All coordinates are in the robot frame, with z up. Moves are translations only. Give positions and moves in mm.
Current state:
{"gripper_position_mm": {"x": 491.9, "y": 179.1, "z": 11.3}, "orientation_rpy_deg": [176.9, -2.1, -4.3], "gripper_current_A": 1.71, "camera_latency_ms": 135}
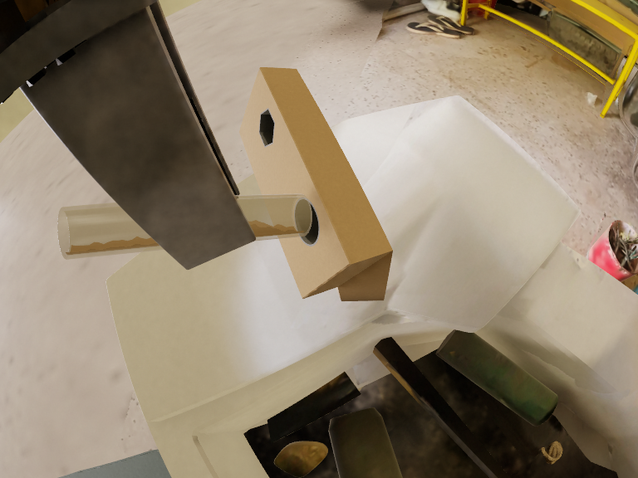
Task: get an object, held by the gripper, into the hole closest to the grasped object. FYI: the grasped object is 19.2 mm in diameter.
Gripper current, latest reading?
1.71 A
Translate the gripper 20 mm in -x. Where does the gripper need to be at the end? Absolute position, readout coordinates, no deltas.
{"x": 471.9, "y": 179.1, "z": 11.3}
